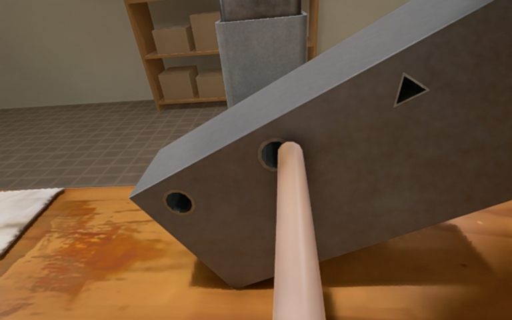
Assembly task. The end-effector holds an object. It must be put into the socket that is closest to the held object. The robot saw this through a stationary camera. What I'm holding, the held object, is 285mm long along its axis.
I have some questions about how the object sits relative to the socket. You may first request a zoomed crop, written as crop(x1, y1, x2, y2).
crop(210, 90, 340, 220)
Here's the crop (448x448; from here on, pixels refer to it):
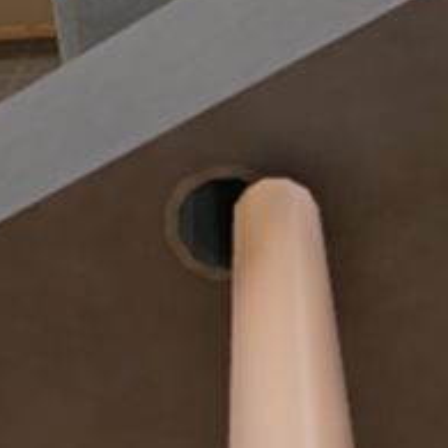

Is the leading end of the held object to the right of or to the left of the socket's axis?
Right

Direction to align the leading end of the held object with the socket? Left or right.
Left

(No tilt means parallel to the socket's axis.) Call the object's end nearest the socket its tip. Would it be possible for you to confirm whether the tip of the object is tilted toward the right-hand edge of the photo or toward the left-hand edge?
It is tilted toward the right-hand edge.

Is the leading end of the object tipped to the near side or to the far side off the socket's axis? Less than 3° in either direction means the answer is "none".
Far side

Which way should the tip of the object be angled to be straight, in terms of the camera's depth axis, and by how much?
Toward the camera, 4°

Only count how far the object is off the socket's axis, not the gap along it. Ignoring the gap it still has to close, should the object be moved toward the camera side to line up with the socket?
No

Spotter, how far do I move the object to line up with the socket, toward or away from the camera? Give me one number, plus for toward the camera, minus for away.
-2.3 mm
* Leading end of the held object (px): [276, 215]
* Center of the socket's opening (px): [227, 225]
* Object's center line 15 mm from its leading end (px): [280, 295]
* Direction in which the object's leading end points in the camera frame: [0.09, -0.49, 0.87]
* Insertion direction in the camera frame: [0.03, -0.55, 0.83]
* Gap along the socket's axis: 2.7 mm
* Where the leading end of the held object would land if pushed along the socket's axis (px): [274, 202]
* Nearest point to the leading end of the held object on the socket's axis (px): [228, 239]
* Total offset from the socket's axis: 5.6 mm
